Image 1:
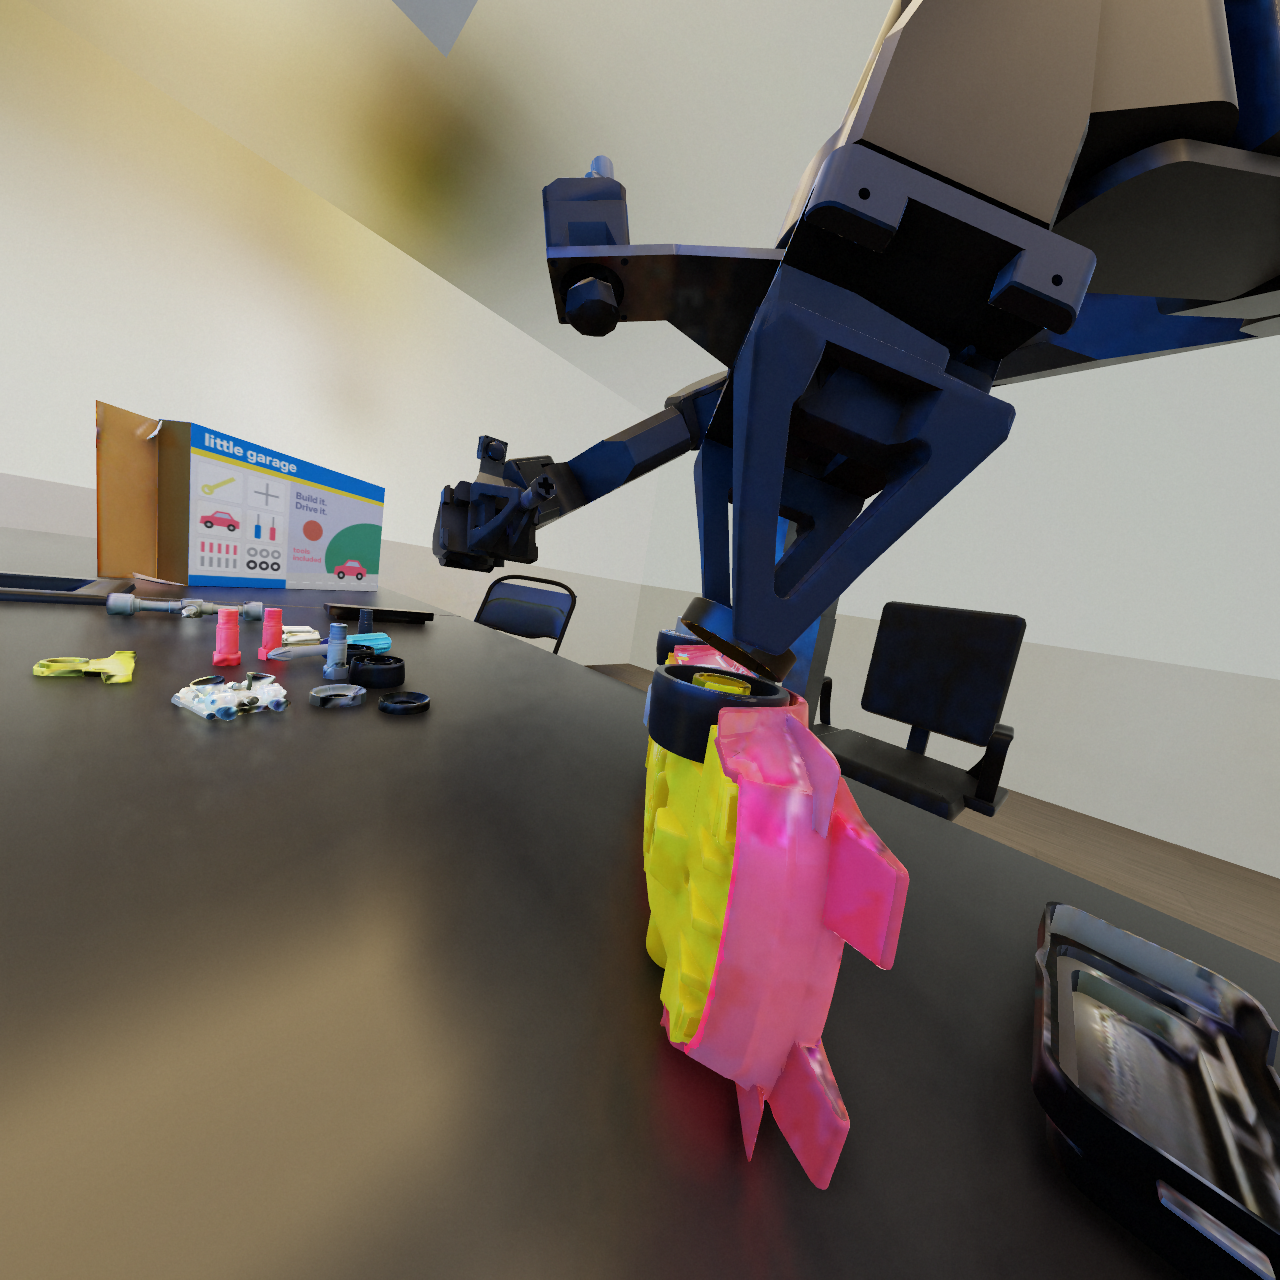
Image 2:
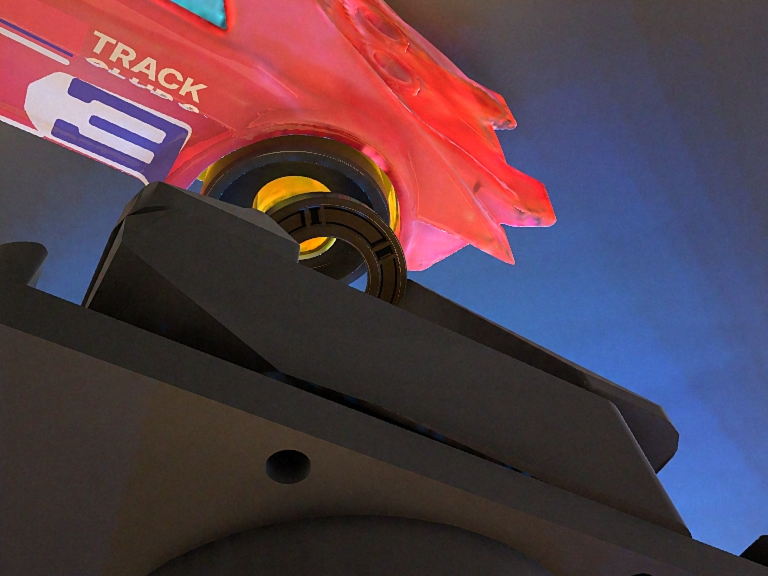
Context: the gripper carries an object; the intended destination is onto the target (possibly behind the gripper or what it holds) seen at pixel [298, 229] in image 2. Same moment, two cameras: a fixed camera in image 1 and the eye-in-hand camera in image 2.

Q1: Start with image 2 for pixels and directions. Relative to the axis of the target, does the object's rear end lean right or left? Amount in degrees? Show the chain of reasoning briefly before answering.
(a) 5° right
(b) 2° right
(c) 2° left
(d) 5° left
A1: Leading end at (319, 271)
10 mm back along its center line: (324, 284)
If it were straight, that would be at (321, 300)
The difference has a component of 4.0 px right
At about 4.44 px/mm, that's 4.0 / 4.44 = 0.9 mm
Its rear end leans asin(0.9 / 10) = 5° that way, so its leading end points left
=> a
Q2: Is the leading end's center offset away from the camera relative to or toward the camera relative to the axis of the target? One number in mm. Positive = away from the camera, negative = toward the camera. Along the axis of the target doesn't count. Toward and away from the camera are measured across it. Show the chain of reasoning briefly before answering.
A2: Image 2: leading end at (319, 271), target at (298, 229)
Image 1: leading end at (728, 651), target at (722, 679)
Let g be the gap along the axis, d the offset away from image 2's camera, and s the offset to the right in image 2
s ≈ 4.8 mm
In image 2 it looks 9.9 mm out along the axis: 0.63 g + 0.78 d - 0.02 s = 9.9
In image 1 it looks 9.8 mm out along the axis: 0.98 g - 0.12 d - 0.13 s = 9.8
Solving: g = 11.1 mm, d = 3.8 mm
=> 3.8
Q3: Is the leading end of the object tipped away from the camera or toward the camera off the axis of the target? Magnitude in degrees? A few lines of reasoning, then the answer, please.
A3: If it were straight, the object would be seen about 42° from end-on
It's seen about 18° from end-on
Its rear end leans 42 - 18 = 24° toward the camera, so its leading end points away from the camera
=> Away, 24°
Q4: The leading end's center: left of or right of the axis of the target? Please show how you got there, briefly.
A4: Leading end at (319, 271), target at (298, 229)
Gap along the axis ≈ 11.1 mm
Pushed straight on, it lands at (318, 241)
Its miss has a component of 19.6 px right
Scale that way ≈ 4.08 px/mm
Offset = 19.6 / 4.08 = 4.8 mm
=> Right
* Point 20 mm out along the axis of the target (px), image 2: (299, 285)
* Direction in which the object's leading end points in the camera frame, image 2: [-0.20, -0.31, 0.93]
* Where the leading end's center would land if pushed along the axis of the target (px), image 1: (722, 683)
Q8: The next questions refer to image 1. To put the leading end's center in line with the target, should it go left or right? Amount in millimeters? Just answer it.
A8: Left, 0.4 mm
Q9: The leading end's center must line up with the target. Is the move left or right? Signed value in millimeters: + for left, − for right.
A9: 0.4
